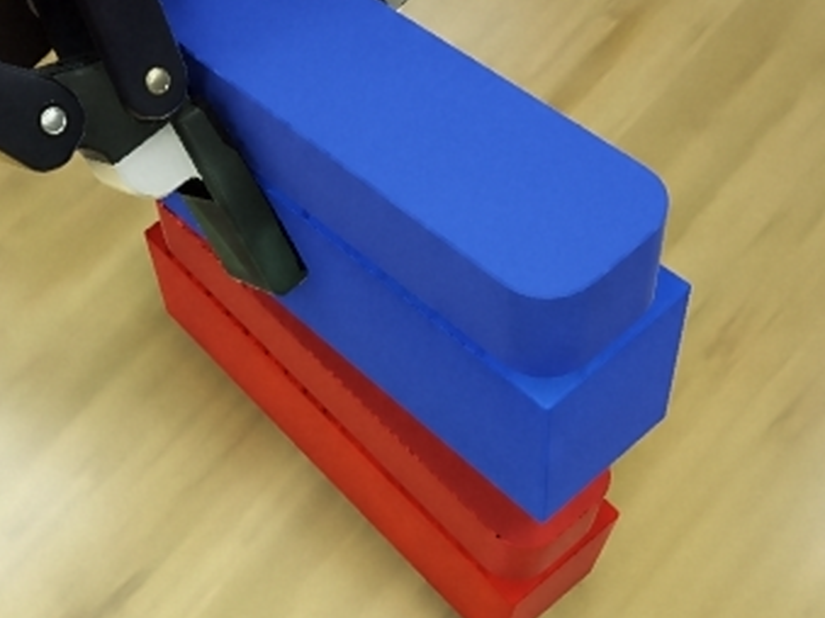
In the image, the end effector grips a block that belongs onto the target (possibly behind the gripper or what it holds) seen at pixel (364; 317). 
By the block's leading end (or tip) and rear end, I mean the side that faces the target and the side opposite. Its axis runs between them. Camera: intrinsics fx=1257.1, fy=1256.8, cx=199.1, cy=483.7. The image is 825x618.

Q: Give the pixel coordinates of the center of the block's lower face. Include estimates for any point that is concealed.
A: (363, 277)
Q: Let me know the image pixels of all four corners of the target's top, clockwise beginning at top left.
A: (135, 182), (231, 109), (632, 474), (524, 567)
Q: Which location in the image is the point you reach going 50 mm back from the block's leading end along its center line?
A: (332, 91)
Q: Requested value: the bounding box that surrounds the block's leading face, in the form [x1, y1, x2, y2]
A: [120, 87, 668, 525]
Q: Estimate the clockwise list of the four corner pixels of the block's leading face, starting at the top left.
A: (120, 167), (226, 87), (668, 414), (542, 525)
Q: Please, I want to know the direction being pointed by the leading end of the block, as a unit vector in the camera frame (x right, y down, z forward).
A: [0.21, 0.48, 0.85]
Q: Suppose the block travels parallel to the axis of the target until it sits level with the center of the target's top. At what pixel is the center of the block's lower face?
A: (363, 317)
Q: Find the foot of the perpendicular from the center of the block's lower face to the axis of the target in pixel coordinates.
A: (364, 276)
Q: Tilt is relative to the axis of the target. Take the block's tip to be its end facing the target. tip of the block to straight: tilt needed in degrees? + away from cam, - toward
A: +6°
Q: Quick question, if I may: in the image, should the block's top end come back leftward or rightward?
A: It should come back 5° rightward.
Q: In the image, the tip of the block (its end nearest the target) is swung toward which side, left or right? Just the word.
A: right
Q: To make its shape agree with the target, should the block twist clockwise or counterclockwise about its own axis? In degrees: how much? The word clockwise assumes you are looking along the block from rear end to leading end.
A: Clockwise, 1°
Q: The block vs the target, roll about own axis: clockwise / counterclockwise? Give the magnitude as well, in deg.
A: Counterclockwise, 1°
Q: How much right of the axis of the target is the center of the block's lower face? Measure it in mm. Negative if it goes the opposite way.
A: -0.2
